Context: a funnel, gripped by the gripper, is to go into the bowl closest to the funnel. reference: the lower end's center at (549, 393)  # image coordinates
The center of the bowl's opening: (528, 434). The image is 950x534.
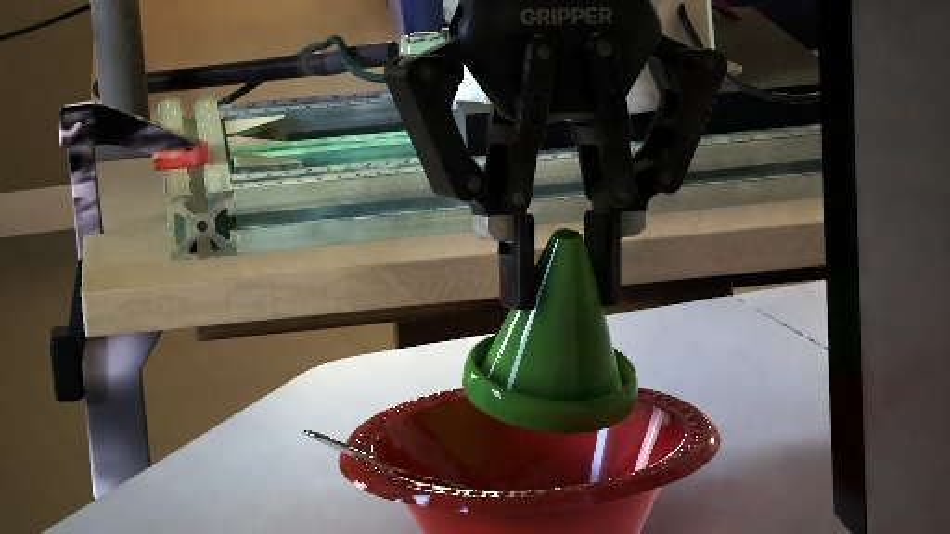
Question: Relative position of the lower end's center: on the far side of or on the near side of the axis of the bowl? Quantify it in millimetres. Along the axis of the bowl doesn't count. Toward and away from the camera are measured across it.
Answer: Hard to tell from this view: probably between 6.0 mm to the far side and 16.0 mm to the far side. I'd look again from closer, or from another side.

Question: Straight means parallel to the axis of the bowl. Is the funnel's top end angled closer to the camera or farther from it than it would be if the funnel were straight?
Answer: It's angled closer to the camera.

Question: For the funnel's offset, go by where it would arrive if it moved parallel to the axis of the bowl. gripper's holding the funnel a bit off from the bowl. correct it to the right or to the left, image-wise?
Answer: to the left
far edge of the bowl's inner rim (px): (525, 383)
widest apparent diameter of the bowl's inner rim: 335 px
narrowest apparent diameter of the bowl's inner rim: 108 px
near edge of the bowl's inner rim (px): (530, 491)
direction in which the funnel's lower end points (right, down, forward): [-0.10, 0.90, 0.42]
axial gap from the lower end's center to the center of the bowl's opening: 12.0 mm
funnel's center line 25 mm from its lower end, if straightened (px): (545, 333)
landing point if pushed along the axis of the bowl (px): (550, 422)
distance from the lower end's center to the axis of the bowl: 16.6 mm
